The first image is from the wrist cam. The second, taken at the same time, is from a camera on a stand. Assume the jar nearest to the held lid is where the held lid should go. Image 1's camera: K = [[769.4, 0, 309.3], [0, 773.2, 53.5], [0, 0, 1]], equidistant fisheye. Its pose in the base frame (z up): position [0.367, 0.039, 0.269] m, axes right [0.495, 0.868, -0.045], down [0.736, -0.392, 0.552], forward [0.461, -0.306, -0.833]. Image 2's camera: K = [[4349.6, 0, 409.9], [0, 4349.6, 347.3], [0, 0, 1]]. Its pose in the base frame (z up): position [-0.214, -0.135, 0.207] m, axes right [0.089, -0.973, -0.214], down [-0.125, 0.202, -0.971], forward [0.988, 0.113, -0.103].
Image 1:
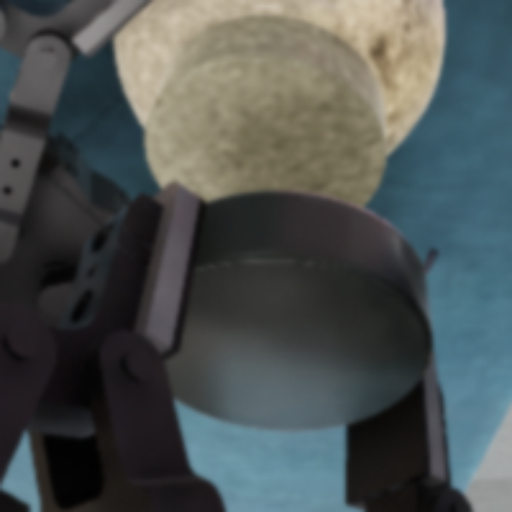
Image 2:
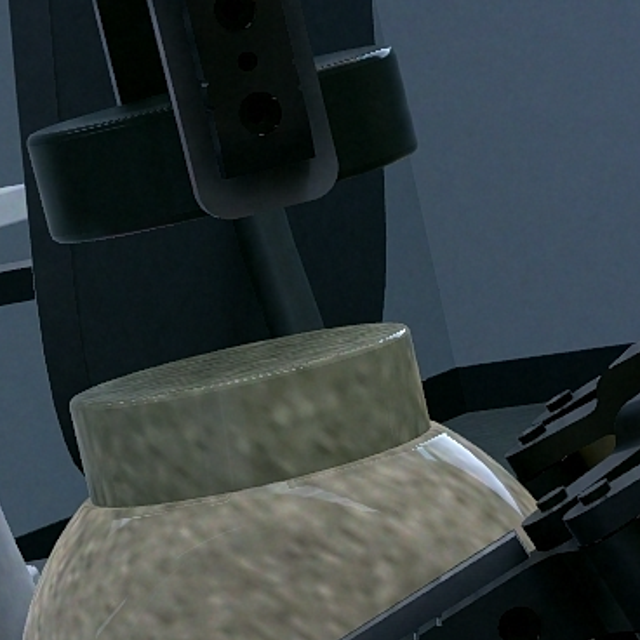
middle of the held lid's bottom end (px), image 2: [236, 196]
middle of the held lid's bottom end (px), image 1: [284, 291]

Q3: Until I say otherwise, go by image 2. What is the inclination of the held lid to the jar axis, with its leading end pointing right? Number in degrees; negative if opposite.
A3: 2

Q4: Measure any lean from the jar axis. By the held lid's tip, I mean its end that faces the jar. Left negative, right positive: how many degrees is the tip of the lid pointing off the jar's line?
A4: 2°
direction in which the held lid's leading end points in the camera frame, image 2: [0.24, 0.96, 0.11]

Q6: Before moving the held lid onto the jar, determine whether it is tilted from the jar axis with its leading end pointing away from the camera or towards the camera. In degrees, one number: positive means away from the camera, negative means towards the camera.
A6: 0

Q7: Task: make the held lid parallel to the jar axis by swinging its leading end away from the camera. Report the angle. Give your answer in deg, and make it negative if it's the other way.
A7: 0

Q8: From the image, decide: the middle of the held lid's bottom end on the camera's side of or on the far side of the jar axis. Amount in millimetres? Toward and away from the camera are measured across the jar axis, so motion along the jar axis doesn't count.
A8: far side, 17 mm

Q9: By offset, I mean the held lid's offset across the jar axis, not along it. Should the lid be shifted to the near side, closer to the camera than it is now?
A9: Yes
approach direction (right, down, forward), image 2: [0.21, 0.97, 0.10]
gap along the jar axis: 24 mm
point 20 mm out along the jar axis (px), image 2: [210, 237]
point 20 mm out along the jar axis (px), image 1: [254, 223]
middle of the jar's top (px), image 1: [263, 158]
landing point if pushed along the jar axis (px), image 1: [291, 211]
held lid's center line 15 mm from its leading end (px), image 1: [280, 347]
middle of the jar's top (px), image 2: [238, 361]
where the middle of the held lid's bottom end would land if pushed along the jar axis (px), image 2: [269, 344]
